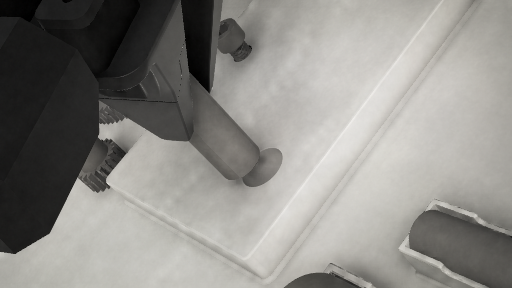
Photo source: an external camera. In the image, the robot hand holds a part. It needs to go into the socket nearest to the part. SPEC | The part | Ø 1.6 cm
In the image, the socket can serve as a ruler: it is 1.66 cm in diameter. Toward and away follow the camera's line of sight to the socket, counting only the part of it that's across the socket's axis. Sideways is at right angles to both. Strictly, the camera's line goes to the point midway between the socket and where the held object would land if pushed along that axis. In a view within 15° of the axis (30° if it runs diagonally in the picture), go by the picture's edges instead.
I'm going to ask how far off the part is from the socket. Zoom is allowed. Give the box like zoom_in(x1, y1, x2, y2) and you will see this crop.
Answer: zoom_in(190, 60, 330, 200)
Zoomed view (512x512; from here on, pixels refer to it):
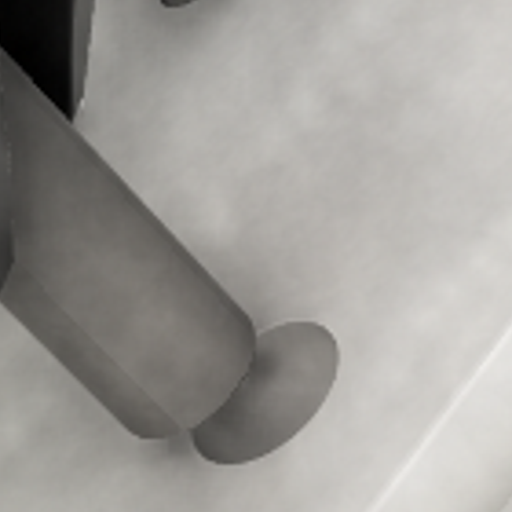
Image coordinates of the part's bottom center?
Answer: (188, 373)
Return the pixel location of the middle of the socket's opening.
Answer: (263, 390)
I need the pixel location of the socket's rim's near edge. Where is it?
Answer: (300, 428)
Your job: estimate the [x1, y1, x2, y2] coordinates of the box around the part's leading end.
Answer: [120, 307, 258, 441]
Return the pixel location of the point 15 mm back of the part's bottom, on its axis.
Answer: (98, 279)
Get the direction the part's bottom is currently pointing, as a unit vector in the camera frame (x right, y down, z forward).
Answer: [0.55, 0.60, 0.59]
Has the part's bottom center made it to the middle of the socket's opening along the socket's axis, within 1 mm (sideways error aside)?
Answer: No
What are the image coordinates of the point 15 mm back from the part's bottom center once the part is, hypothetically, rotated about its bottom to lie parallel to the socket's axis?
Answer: (96, 278)
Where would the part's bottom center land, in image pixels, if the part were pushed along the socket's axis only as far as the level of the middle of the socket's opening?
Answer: (214, 400)
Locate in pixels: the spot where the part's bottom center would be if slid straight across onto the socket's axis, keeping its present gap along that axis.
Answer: (237, 363)
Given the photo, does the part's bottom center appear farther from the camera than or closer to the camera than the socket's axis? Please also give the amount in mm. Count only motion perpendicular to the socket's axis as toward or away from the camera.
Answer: 4.5 mm farther
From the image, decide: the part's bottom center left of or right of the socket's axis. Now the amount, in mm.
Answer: 4.0 mm left
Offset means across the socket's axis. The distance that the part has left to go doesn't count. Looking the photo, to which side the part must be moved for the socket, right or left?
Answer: Right
